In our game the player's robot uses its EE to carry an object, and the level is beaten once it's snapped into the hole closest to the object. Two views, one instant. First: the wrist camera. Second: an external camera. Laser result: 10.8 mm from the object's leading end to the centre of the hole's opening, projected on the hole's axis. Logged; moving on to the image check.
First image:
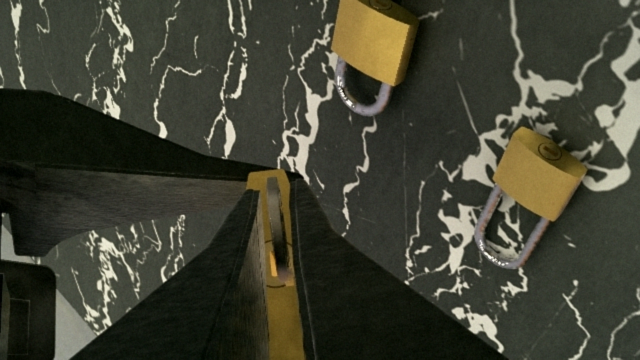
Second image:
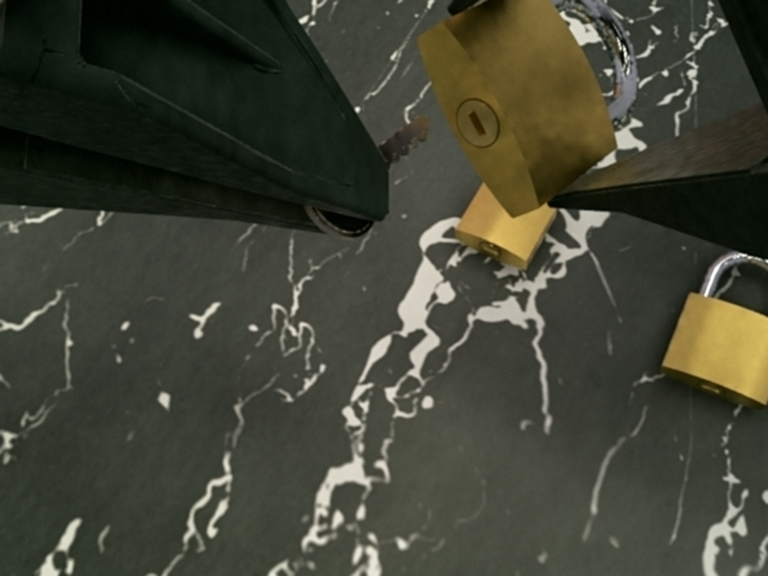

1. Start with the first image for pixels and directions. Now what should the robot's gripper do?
Tilt the object's back end 5° toward the bottom of the picture, pivoting on its leading end. Twist it 2° clockwise, as seen from its back end. Move the object 4 mm to the left and 6 mm toward the top of the picture. Then push it straight in.
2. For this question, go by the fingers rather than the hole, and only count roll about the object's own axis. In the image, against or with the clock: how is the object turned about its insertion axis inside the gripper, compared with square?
against the clock
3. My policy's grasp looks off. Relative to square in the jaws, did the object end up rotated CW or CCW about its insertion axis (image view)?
CCW
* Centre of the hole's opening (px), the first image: [275, 263]
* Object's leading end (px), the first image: [289, 279]
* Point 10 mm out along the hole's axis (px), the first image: [272, 254]
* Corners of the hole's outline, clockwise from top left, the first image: [269, 251], [279, 249], [281, 275], [272, 276]
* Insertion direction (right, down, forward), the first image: [0.02, 0.30, 0.95]
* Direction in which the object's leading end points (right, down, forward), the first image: [0.02, 0.39, 0.92]
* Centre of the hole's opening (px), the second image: [477, 123]
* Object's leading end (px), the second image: [426, 120]
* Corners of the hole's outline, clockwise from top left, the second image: [466, 113], [474, 109], [487, 134], [480, 137]
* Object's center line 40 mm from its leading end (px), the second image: [315, 208]
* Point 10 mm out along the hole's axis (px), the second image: [452, 139]
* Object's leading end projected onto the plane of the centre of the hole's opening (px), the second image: [454, 104]
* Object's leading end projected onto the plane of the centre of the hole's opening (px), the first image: [292, 287]
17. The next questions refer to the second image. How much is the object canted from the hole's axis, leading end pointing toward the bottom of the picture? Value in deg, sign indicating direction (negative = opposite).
-5
